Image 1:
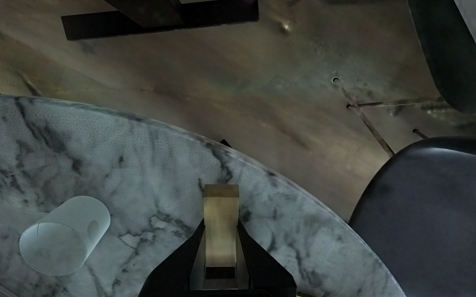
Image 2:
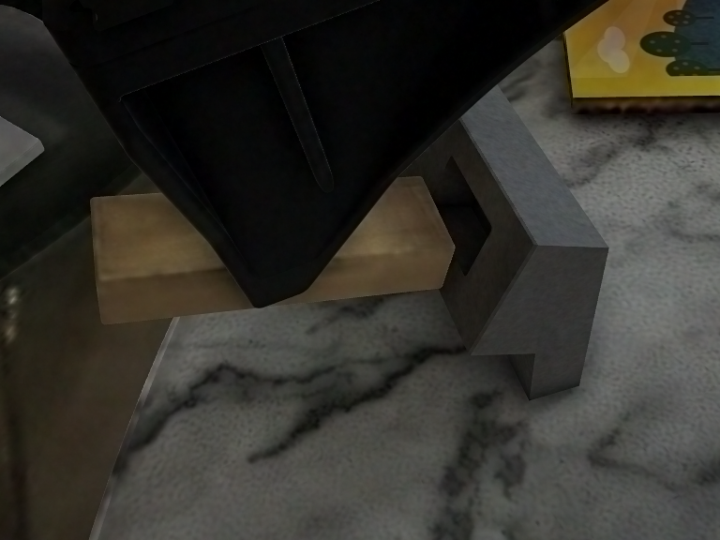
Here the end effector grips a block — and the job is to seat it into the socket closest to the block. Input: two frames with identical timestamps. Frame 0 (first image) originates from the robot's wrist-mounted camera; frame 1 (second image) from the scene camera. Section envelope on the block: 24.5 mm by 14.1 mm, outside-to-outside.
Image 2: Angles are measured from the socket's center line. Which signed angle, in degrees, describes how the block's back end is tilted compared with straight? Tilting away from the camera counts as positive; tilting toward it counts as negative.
+7°
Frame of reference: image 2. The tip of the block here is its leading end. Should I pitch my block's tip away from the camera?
Yes.
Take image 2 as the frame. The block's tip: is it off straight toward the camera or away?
Toward, by 7°.
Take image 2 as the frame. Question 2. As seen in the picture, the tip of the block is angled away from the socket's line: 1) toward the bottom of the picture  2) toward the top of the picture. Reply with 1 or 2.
2
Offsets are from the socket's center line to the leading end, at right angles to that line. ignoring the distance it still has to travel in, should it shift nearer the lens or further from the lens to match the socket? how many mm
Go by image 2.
nearer the lens, 4 mm
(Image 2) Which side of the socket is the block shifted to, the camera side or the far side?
The far side, 4 mm.
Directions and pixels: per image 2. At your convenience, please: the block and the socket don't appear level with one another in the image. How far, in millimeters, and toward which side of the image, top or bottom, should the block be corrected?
Toward the top, 4 mm
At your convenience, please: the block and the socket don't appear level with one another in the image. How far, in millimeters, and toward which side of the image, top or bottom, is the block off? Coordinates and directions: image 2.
Toward the bottom, 4 mm
